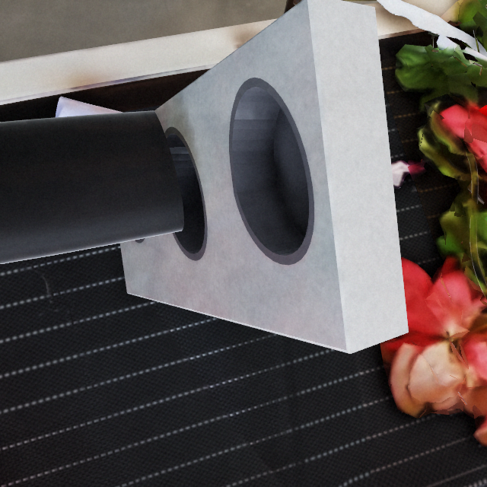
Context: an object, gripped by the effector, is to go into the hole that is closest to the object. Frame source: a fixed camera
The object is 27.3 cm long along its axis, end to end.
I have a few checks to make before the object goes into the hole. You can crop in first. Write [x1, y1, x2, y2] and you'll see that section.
[0, 0, 300, 300]
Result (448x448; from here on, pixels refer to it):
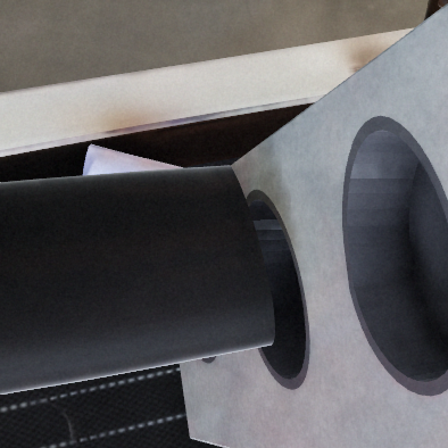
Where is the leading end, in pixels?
(253, 255)
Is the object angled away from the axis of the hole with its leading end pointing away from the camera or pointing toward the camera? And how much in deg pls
toward, 14 deg
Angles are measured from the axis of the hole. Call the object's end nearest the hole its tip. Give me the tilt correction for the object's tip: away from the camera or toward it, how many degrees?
Away from the camera, 14°
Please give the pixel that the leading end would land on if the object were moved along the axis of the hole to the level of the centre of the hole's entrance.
(271, 254)
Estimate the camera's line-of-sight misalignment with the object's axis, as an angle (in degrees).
81 deg
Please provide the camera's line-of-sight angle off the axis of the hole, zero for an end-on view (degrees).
66 deg
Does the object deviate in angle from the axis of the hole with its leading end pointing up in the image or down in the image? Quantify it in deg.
up, 4 deg
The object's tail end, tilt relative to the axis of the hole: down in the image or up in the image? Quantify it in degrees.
down, 4 deg
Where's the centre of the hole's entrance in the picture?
(271, 289)
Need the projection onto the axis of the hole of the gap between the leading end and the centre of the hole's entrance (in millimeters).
4.8 mm
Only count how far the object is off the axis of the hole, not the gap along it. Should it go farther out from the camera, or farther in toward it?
Farther out from the camera, 2.2 mm.
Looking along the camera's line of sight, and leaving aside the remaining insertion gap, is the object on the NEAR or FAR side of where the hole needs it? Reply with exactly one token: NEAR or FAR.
NEAR
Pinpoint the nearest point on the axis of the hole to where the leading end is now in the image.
(253, 290)
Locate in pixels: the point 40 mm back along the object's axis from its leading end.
(74, 280)
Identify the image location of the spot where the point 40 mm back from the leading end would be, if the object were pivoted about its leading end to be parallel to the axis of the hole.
(73, 265)
